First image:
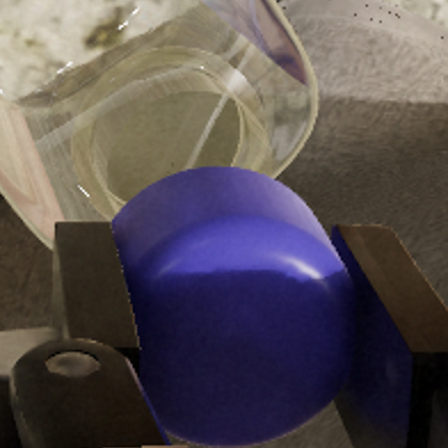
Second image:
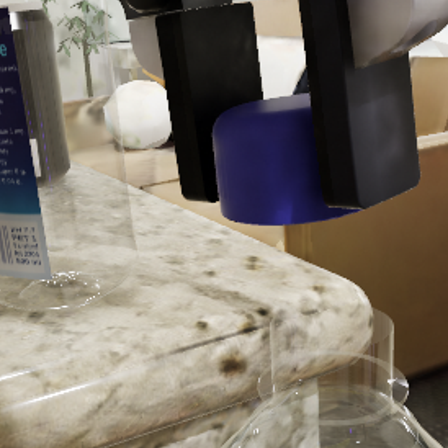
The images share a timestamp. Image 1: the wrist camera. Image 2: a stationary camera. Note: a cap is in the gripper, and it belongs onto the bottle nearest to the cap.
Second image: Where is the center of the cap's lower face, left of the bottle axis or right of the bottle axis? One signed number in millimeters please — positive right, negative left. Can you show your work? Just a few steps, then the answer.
Leading end at (299, 203), bottle at (330, 323)
Gap along the axis ≈ 26.9 mm
Pushed straight on, it lands at (303, 328)
Its miss has a component of 27.2 px left
Scale that way ≈ 4.85 px/mm
Offset = 27.2 / 4.85 = 5.6 mm
Final answer: -5.6
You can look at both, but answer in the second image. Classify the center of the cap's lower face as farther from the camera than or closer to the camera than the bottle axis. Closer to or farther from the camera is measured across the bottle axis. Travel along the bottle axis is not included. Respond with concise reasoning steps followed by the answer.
The second image: leading end at (299, 203), bottle at (330, 323)
The first image: leading end at (210, 276), bottle at (190, 172)
Let g be the gap along the axis, d the offset away from the second image's camera, and s the offset to the right in the second image
s ≈ -5.6 mm
In the second image it looks 23.7 mm out along the axis: 0.92 g + 0.4 d + 0.01 s = 23.7
In the first image it looks 12.7 mm out along the axis: 0.39 g - 0.92 d - 0.02 s = 12.7
Solving: g = 26.8 mm, d = -2.3 mm
Final answer: closer
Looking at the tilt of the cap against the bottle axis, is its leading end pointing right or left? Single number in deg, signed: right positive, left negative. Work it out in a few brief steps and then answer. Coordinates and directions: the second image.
Leading end at (299, 203)
20 mm back along its center line: (289, 102)
If it were straight, that would be at (296, 102)
The difference has a component of 7.1 px left
At about 5.31 px/mm, that's 7.1 / 5.31 = 1.3 mm
Its tail end leans asin(1.3 / 20) = 4° that way, so its leading end points right
Final answer: +4
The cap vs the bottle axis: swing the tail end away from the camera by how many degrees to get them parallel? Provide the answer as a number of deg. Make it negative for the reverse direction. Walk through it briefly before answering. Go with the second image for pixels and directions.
If it were straight, the cap would be seen about 75° from end-on
It's seen about 76° from end-on
Its tail end leans 76 - 75 = 1° farther from the camera, so its leading end points closer to the camera
Final answer: -1
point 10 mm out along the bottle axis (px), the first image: (206, 195)
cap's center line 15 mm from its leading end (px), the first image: (232, 329)
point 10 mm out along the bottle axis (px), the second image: (329, 279)
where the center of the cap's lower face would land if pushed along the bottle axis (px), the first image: (167, 205)
